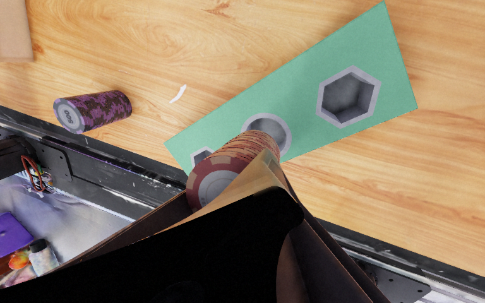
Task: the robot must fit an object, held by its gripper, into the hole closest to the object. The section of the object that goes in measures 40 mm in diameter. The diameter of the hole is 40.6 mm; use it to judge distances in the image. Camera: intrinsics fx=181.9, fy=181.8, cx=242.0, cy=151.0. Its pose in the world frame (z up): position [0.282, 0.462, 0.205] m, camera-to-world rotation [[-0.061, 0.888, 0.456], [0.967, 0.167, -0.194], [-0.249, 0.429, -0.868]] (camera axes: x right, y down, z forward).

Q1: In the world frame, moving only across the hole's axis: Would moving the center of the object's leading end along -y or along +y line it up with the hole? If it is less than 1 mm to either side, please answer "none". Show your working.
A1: Move right ≈ 3.1 mm, along [0.24, 0.97, 0.00]
Move farther from the camera ≈ 0.9 mm, along [0.97, -0.24, 0.00]
y: 3.1 × 0.97 + 0.9 × -0.24 = 2.8 mm
Answer: +y
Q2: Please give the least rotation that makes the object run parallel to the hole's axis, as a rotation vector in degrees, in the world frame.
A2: [0, 10, 0]
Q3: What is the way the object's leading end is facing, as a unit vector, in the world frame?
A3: [0.17, 0.01, -0.98]
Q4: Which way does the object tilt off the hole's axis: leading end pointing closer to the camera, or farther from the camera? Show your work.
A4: Leading end at [254, 155]
10 mm back along its center line: [251, 159]
If it were straight, that would be at [251, 161]
The difference has a component of 2.0 px closer to the camera
At about 1.19 px/mm, that's 2.0 / 1.19 = 1.7 mm
Its rear end leans asin(1.7 / 10) = 10° that way, so its leading end points farther from the camera
Answer: Farther
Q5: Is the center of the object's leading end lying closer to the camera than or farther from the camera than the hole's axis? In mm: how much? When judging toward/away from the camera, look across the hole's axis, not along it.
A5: Closer, 0.9 mm
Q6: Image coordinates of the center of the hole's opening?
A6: [265, 138]
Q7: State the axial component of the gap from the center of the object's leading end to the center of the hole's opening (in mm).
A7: 40.8 mm
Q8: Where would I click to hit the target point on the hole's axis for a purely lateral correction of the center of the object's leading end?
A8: [257, 157]
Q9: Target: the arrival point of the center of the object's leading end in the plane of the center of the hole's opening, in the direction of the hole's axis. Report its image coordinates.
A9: [262, 136]
